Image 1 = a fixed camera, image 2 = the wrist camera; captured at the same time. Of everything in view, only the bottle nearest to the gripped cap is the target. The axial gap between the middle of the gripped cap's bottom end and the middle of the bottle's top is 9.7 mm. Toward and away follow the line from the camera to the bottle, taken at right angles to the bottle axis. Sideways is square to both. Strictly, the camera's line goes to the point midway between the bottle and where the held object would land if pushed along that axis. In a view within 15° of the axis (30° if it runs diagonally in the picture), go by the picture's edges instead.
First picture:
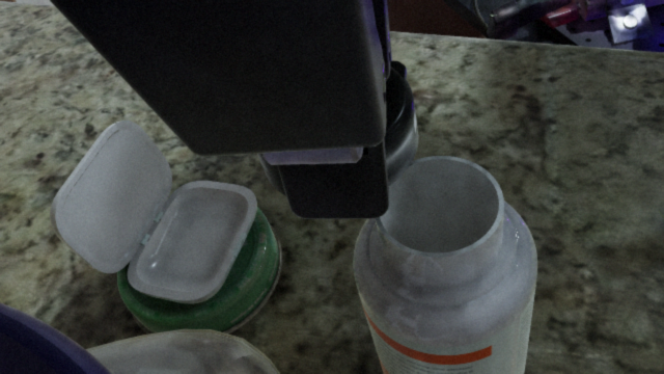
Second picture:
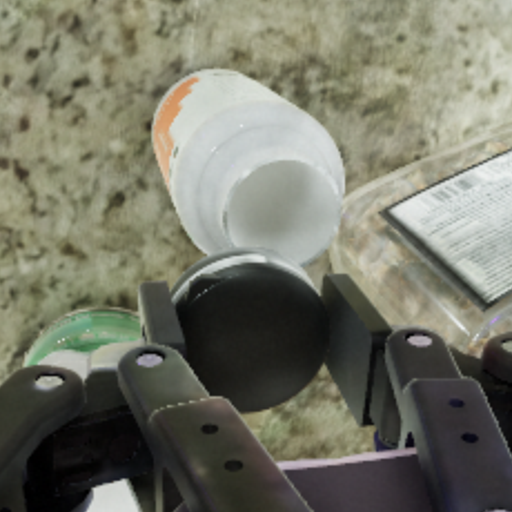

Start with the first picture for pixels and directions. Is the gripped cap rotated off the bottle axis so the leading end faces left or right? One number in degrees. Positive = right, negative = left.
1
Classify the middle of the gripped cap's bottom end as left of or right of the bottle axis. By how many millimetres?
left, 21.4 mm
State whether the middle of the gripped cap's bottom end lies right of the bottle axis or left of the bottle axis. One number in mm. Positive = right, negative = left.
-21.4
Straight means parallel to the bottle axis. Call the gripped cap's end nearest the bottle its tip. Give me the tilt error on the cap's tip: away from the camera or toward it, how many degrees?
Toward the camera, 2°
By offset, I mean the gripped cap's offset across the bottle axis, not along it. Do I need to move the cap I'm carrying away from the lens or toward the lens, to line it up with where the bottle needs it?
I need to move it toward the lens.
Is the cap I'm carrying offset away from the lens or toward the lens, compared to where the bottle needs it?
It's offset away from the lens.
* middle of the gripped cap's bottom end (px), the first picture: (339, 146)
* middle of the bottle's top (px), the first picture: (437, 203)
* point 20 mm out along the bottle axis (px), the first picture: (432, 147)
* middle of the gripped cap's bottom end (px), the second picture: (240, 319)
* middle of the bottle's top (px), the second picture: (283, 215)
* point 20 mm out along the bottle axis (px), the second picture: (305, 244)
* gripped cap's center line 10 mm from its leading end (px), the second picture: (247, 338)
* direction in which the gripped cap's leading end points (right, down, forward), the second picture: [0.00, -0.37, 0.93]
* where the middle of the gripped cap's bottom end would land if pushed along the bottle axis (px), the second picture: (233, 302)
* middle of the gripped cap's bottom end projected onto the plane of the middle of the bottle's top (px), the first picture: (346, 171)
